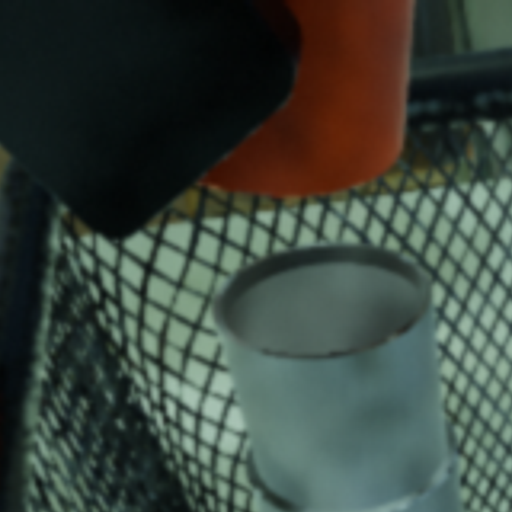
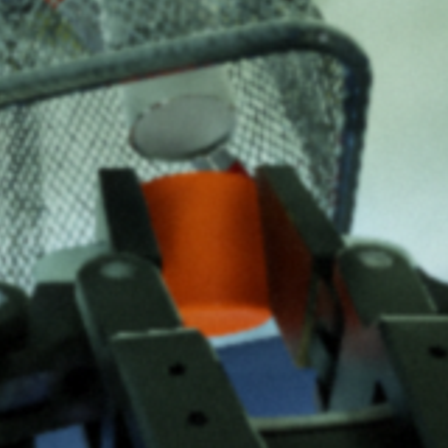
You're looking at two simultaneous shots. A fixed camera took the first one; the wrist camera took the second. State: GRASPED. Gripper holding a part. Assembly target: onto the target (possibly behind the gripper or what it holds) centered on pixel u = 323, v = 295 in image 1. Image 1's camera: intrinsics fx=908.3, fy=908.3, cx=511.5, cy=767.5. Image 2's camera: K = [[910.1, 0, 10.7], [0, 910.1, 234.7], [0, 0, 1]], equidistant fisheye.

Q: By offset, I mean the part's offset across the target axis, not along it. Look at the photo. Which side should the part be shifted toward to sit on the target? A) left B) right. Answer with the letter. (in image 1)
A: B
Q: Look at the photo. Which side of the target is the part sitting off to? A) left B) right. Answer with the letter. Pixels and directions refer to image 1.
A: A
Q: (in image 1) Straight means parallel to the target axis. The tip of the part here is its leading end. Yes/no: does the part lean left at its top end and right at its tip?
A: no
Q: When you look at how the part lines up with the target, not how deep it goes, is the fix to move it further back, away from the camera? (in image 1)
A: Yes
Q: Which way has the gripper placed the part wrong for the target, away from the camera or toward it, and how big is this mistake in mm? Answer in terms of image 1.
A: Toward the camera, 2 mm.
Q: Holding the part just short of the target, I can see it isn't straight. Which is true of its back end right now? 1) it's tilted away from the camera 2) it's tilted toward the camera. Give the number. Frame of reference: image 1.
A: 2
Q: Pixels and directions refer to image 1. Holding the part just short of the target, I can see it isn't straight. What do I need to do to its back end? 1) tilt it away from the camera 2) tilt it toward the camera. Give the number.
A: 1
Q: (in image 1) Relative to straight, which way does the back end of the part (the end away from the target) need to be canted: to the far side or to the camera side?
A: Far side
